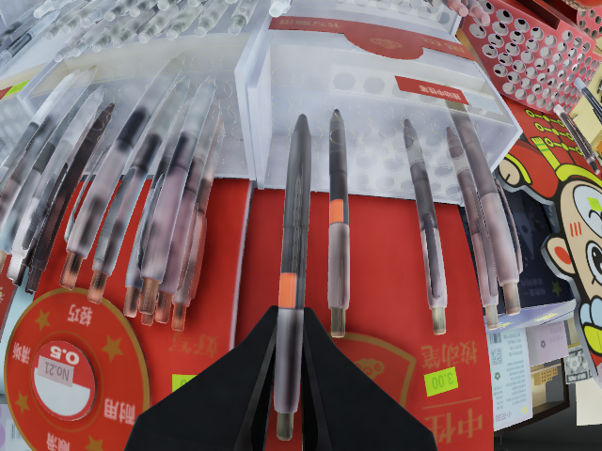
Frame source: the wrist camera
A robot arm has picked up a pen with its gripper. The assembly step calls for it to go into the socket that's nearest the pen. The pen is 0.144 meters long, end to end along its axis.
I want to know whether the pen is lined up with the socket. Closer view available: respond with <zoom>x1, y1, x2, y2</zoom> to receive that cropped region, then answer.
<zoom>260, 80, 360, 180</zoom>
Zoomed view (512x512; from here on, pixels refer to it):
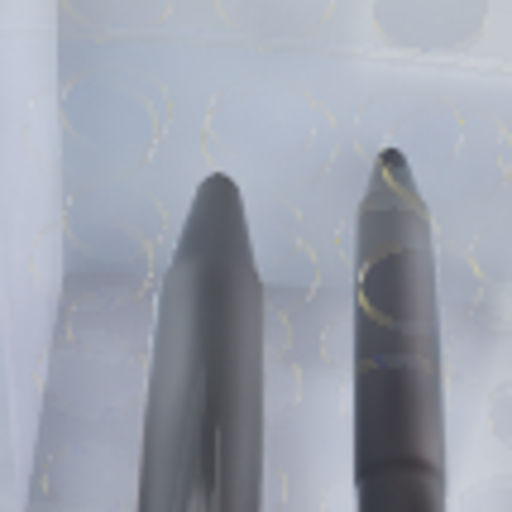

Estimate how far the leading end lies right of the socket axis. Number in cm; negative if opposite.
-0.47

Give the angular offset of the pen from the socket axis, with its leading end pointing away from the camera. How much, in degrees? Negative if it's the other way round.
-13.9

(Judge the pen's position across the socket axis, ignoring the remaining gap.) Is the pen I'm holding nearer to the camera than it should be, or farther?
It's farther than it should be.
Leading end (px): (218, 180)
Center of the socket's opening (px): (269, 146)
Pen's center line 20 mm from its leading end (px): (208, 353)
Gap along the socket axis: 0.21 cm
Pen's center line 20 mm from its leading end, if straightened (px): (209, 318)
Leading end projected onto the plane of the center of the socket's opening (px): (219, 167)
